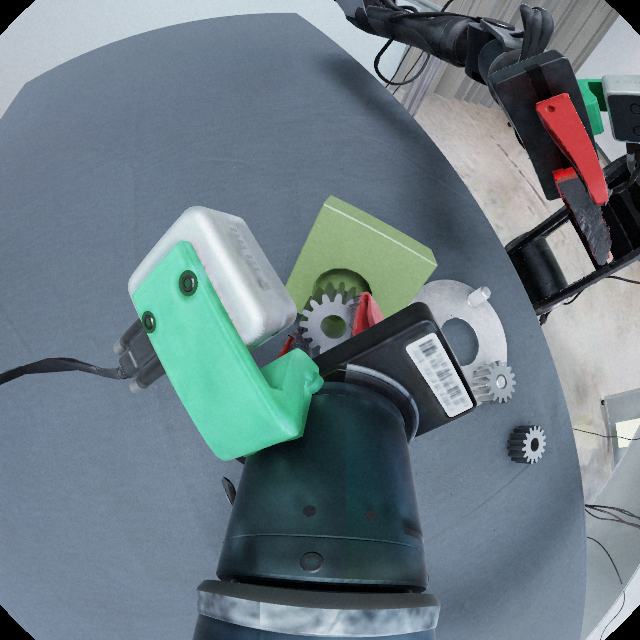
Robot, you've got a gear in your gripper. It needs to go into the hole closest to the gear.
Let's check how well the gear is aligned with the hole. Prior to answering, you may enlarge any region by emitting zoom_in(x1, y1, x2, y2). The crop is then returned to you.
zoom_in(290, 260, 400, 370)
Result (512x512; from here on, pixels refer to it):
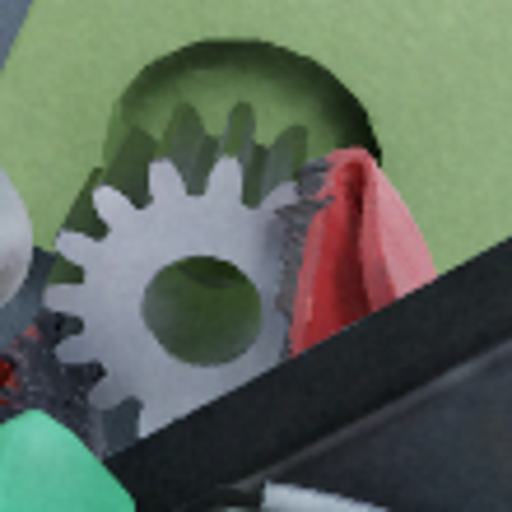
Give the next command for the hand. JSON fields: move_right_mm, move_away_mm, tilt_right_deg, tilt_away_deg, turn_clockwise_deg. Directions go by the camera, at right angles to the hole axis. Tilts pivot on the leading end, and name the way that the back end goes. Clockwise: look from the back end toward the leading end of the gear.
{"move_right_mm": 0.3, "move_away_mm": -3.0, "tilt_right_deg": 0, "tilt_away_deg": 12, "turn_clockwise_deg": 0}
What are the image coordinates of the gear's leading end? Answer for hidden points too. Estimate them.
(220, 239)
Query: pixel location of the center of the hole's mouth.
(241, 166)
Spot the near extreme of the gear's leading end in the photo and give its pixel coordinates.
(254, 103)
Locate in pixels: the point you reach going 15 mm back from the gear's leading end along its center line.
(210, 280)
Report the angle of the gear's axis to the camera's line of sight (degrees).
22 degrees
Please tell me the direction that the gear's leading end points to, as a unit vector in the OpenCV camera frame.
[0.15, -0.39, 0.91]
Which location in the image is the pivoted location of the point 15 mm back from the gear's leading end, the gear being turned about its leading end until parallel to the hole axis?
(205, 299)
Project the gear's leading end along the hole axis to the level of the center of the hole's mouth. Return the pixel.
(235, 181)
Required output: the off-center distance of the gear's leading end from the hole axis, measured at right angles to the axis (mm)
3 mm
